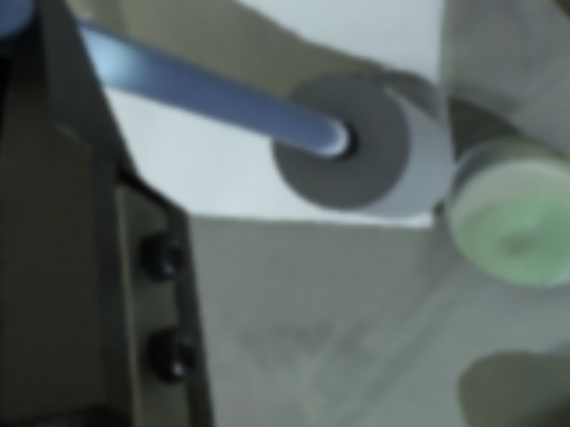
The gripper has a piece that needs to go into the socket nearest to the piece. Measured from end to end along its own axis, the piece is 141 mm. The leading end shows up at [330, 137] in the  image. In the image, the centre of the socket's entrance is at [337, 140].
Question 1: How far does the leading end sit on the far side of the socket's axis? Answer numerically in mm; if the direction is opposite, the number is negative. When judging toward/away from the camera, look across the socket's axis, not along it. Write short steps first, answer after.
Leading end at [330, 137], socket at [337, 140]
Gap along the axis ≈ 5.7 mm
Pushed straight in, it lands at [337, 140]
Its miss has a component of 0.2 px farther from the camera
Scale that way ≈ 4.31 px/mm
Offset = 0.2 / 4.31 = 0.0 mm
Final answer: 0.0

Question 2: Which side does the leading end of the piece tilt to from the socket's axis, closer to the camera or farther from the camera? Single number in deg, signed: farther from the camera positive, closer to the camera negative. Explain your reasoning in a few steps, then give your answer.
If it were straight, the piece would be seen about 17° from end-on
It's seen about 20° from end-on
Its tail end leans 20 - 17 = 3° farther from the camera, so its leading end points closer to the camera
Final answer: -3

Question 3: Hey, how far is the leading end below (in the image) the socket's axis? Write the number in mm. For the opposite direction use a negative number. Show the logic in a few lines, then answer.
Leading end at [330, 137], socket at [337, 140]
Gap along the axis ≈ 5.7 mm
Pushed straight in, it lands at [337, 140]
Its miss has a component of 0.4 px up in the image
Scale that way ≈ 4.18 px/mm
Offset = 0.4 / 4.18 = 0.1 mm
Final answer: -0.1

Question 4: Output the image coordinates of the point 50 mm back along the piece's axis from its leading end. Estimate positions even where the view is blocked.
[239, 105]

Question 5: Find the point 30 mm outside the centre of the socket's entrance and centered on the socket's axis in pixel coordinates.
[297, 125]

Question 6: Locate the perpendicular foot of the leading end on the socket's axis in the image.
[330, 137]
